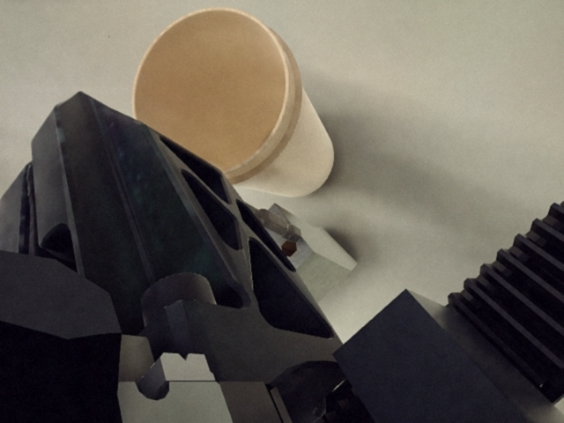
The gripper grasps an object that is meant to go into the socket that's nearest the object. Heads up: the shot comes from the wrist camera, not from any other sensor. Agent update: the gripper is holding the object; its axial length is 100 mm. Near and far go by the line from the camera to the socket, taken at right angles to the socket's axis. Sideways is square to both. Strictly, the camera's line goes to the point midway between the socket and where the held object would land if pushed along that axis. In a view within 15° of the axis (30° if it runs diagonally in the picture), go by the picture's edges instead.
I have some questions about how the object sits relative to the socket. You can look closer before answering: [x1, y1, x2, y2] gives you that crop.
[220, 200, 320, 300]
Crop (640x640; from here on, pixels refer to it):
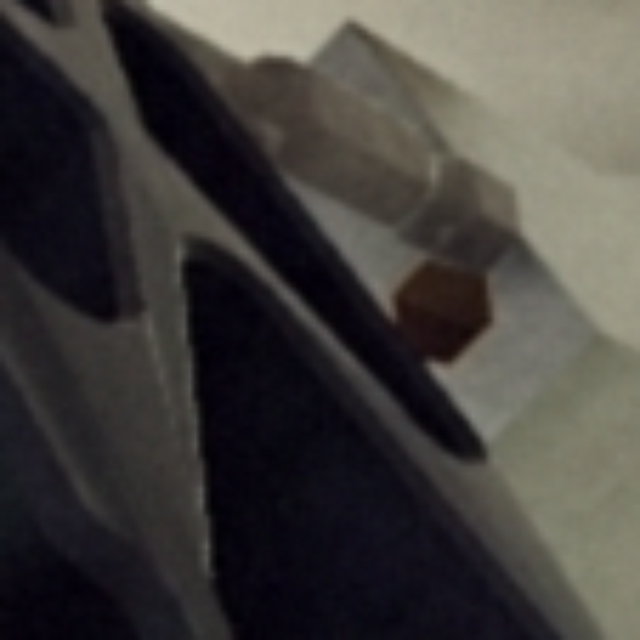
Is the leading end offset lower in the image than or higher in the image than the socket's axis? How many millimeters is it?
6 mm higher
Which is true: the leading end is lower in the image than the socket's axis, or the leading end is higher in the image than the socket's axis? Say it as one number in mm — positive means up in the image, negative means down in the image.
6
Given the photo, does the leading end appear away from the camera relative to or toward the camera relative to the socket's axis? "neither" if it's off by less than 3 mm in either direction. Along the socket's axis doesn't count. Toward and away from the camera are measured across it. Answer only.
neither
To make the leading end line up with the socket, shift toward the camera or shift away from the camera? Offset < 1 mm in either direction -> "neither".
neither
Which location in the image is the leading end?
(483, 228)
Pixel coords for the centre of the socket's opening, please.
(441, 307)
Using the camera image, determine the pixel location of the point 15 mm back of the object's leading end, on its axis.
(360, 161)
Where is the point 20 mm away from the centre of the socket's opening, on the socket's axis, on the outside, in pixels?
(269, 224)
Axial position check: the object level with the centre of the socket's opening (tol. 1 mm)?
Yes
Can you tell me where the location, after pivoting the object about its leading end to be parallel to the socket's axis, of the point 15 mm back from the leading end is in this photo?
(360, 162)
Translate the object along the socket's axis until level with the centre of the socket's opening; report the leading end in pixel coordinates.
(487, 230)
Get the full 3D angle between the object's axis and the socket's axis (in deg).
0
